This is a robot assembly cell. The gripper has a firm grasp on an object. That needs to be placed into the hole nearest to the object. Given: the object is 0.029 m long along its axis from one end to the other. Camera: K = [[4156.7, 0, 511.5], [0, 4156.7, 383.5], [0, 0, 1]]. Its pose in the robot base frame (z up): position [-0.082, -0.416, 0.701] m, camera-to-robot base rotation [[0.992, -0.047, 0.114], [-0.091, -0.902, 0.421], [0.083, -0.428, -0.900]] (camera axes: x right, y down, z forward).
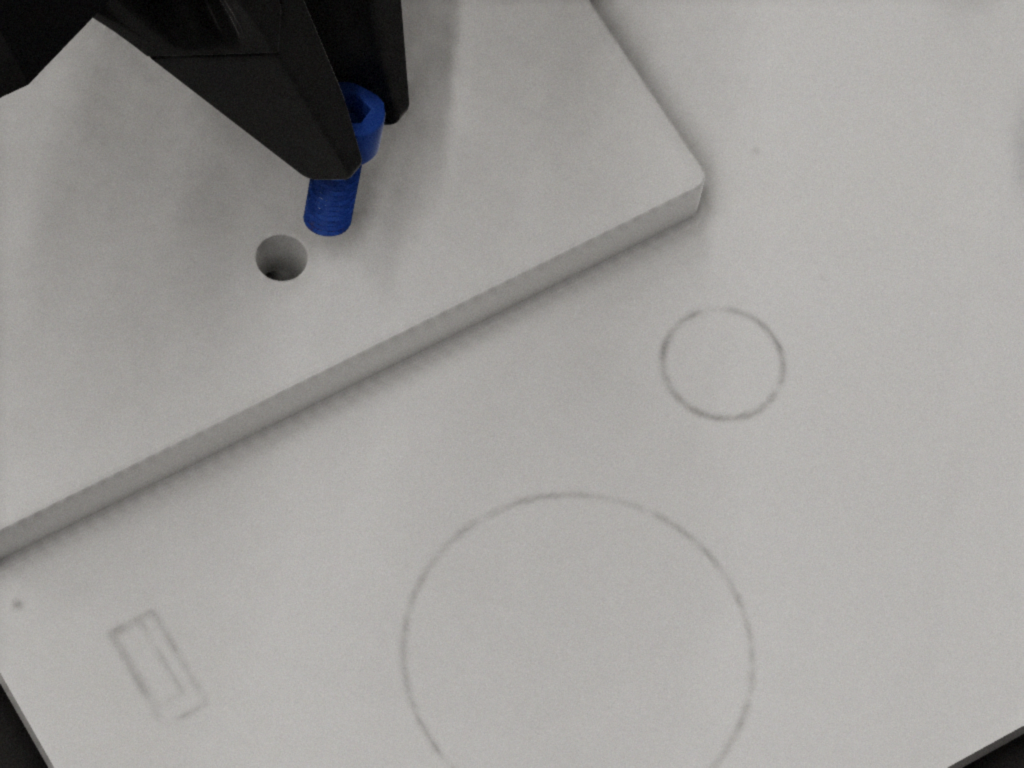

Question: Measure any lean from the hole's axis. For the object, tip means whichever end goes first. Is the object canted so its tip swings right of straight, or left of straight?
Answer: Left

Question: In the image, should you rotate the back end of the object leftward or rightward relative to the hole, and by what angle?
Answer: Leftward, 3.7°

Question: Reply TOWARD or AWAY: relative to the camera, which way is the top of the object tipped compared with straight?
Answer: AWAY

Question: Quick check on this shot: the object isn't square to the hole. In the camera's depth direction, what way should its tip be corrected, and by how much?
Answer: Away from the camera, 15.0°

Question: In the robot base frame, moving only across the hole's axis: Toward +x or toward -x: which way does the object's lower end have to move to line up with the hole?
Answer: -x

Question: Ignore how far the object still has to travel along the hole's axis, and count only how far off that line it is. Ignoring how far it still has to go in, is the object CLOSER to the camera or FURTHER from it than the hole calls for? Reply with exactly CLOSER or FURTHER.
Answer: FURTHER

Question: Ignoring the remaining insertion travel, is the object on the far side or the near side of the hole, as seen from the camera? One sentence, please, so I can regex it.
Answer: It is on the far side.

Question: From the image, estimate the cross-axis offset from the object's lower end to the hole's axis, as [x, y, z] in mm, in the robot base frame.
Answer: [-7.7, -1.8, 0.0]

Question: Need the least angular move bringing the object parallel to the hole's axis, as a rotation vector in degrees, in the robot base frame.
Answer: [14, -6, 0]
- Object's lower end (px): [327, 220]
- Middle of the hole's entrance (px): [281, 257]
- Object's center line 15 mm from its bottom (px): [337, 162]
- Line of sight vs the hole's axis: 27.2°
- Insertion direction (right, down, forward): [-0.08, 0.43, 0.90]
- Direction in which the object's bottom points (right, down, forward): [-0.16, 0.64, 0.75]
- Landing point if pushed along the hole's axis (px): [324, 246]
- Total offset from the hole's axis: 8 mm
